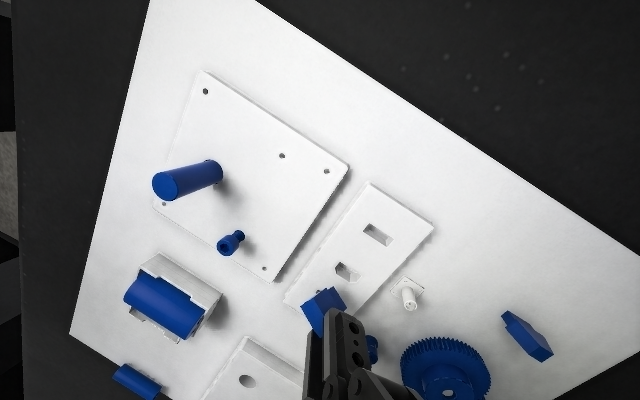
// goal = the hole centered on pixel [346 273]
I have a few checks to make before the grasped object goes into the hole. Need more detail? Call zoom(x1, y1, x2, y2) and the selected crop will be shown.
zoom(290, 240, 420, 370)
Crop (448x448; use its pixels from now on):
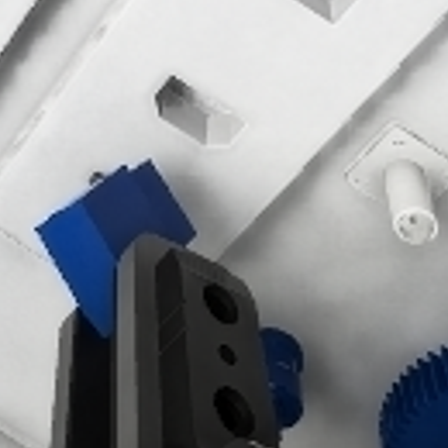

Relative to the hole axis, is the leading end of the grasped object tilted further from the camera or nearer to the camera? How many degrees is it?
further, 11°

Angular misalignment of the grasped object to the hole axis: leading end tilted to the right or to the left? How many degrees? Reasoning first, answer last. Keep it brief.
Leading end at [158, 204]
20 mm back along its center line: [107, 252]
If it were straight, that would be at [145, 284]
The difference has a component of 42.2 px to the left
At about 5.76 px/mm, that's 42.2 / 5.76 = 7.3 mm
Its rear end leans asin(7.3 / 20) = 21° that way, so its leading end points to the right
Final answer: right, 21°

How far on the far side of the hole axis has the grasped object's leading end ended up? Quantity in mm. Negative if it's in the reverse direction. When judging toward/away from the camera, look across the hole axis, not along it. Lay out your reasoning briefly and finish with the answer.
Leading end at [158, 204], hole at [196, 116]
Gap along the axis ≈ 13.5 mm
Pushed straight in, it lands at [166, 160]
Its miss has a component of 48.5 px further from the camera
Scale that way ≈ 4.01 px/mm
Offset = 48.5 / 4.01 = 12.1 mm
Final answer: +12.1

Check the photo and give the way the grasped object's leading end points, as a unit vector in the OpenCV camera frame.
[0.51, -0.06, 0.86]

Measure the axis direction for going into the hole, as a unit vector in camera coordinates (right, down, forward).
[0.18, -0.30, 0.93]
